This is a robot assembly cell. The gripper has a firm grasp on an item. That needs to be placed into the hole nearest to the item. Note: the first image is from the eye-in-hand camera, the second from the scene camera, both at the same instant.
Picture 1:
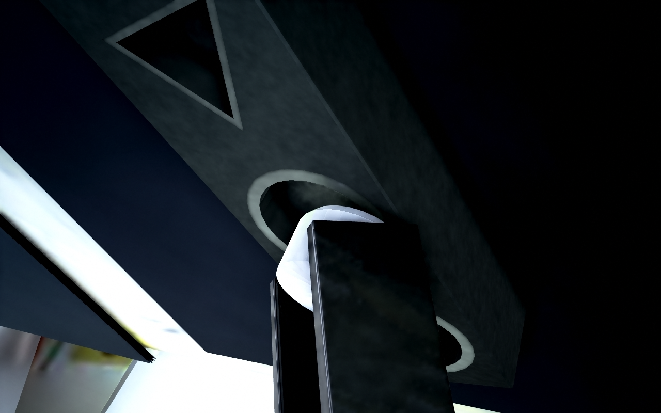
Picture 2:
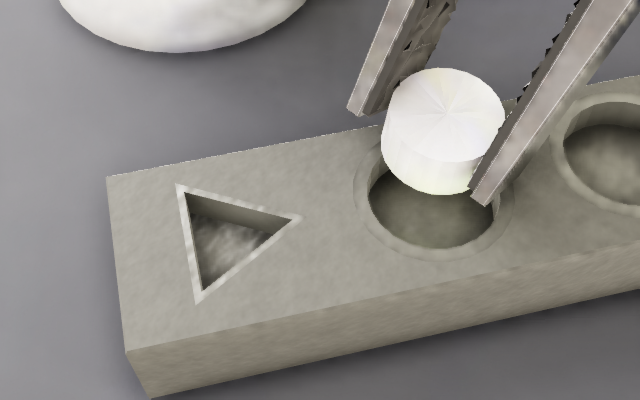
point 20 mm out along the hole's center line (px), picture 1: (287, 291)
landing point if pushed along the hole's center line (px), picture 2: (434, 156)
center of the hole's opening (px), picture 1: (319, 226)
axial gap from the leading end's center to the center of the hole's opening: 0.002 m
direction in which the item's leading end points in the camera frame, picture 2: [-0.05, 0.51, 0.86]
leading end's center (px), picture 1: (356, 239)

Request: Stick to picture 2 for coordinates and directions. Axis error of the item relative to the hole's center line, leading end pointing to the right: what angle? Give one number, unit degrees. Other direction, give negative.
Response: -3
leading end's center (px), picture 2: (435, 151)

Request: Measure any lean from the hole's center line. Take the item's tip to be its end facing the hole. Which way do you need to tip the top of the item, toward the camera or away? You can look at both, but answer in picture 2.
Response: away

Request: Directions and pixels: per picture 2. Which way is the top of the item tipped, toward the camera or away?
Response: toward
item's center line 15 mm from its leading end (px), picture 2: (446, 116)
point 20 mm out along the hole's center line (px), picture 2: (442, 143)
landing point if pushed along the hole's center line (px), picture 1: (359, 233)
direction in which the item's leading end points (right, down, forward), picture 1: [0.37, -0.76, 0.53]
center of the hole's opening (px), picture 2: (433, 191)

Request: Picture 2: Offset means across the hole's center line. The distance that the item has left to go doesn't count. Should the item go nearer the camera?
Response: Yes

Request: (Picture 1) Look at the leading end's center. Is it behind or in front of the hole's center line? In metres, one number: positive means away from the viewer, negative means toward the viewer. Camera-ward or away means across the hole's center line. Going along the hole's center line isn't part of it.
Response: -0.005

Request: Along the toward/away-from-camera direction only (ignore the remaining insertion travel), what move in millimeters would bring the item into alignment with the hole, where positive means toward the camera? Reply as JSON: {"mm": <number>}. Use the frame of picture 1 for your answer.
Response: {"mm": -5}
